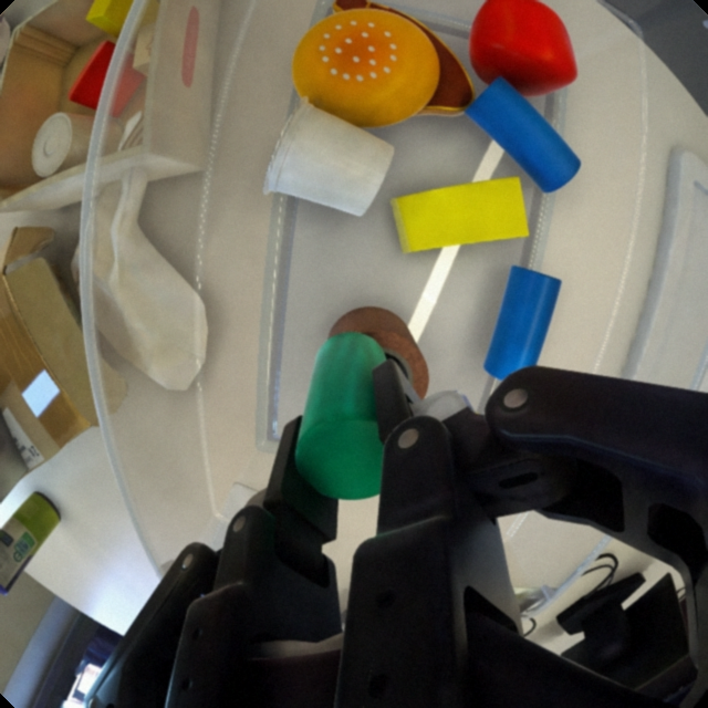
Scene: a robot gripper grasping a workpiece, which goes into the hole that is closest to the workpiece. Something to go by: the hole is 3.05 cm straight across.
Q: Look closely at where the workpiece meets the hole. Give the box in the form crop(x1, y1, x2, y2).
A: crop(180, 200, 480, 500)
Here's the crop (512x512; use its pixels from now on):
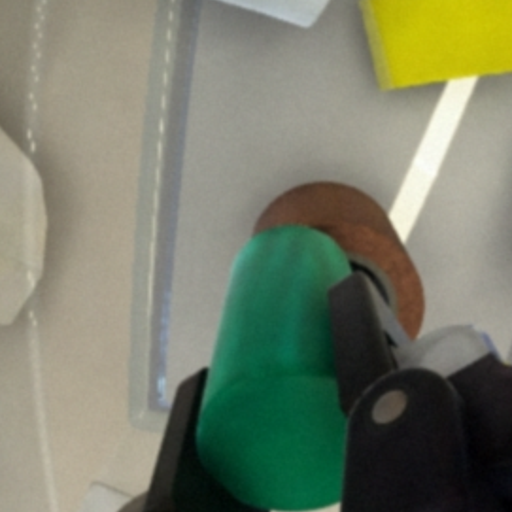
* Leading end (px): (290, 280)
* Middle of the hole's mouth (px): (331, 313)
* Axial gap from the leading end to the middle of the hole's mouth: 7 mm
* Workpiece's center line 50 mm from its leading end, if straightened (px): (287, 401)
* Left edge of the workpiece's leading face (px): (230, 284)
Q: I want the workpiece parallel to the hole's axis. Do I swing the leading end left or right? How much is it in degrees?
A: Right, 1°
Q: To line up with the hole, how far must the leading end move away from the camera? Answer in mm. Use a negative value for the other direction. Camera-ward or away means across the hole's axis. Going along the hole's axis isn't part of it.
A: 13
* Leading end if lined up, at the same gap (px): (332, 325)
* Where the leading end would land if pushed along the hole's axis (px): (291, 270)
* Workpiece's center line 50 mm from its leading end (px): (291, 405)
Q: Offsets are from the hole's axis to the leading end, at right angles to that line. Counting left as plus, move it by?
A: -10 mm
